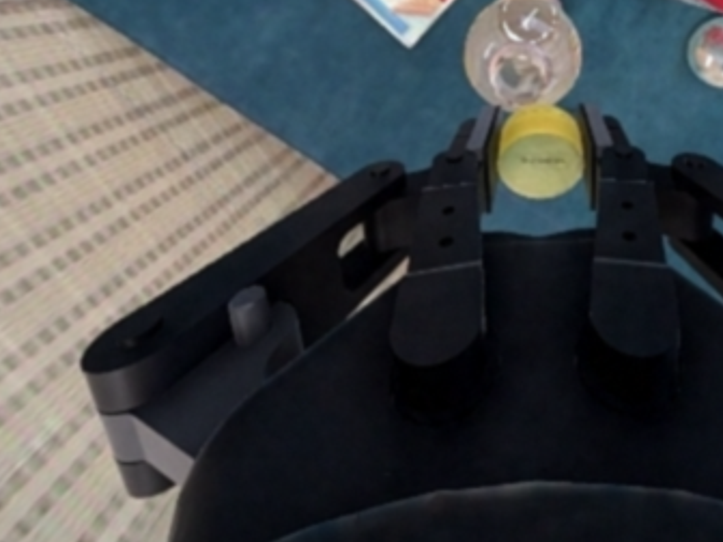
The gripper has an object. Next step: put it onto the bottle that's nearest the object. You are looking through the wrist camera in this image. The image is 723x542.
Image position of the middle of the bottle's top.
(519, 81)
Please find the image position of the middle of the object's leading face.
(540, 136)
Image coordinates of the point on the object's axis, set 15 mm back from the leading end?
(540, 163)
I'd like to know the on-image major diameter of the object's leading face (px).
78 px
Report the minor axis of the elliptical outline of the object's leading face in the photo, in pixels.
63 px
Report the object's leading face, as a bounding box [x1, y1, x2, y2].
[501, 104, 579, 167]
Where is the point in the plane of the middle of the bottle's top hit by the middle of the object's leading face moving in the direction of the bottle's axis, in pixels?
(540, 108)
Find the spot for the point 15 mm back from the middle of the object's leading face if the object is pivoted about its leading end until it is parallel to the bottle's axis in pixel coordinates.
(540, 155)
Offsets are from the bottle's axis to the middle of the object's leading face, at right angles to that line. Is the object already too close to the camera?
No
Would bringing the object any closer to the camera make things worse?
No
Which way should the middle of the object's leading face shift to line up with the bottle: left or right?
left
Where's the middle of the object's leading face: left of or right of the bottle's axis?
right
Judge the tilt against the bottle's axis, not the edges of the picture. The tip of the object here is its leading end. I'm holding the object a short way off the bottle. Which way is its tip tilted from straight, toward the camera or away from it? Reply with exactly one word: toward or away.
toward
